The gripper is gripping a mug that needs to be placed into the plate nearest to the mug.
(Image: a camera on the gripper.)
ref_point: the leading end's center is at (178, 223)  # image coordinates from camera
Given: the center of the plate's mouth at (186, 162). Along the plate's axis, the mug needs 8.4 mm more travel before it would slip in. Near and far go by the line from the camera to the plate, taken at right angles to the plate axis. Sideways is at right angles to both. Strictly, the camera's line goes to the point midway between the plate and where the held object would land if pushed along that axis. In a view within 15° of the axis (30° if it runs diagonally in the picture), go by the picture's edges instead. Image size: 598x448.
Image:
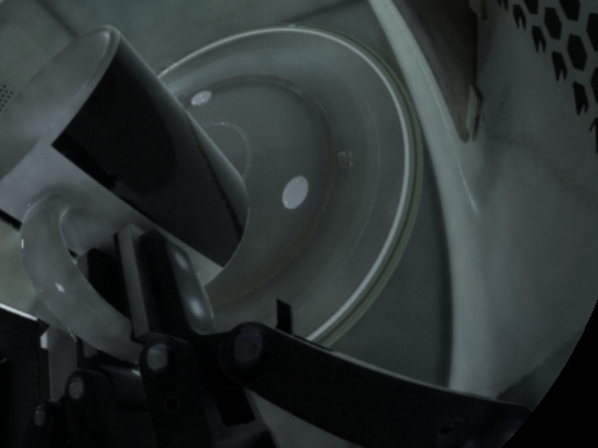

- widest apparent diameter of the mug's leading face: 152 px
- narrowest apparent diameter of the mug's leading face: 112 px
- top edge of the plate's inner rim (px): (294, 32)
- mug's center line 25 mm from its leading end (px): (148, 201)
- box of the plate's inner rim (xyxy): [59, 32, 398, 373]
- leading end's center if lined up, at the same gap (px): (178, 154)
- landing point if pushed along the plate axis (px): (187, 229)
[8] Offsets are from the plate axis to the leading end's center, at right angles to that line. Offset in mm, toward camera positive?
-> 38.1 mm
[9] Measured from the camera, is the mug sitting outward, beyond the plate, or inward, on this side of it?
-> Inward
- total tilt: 1°
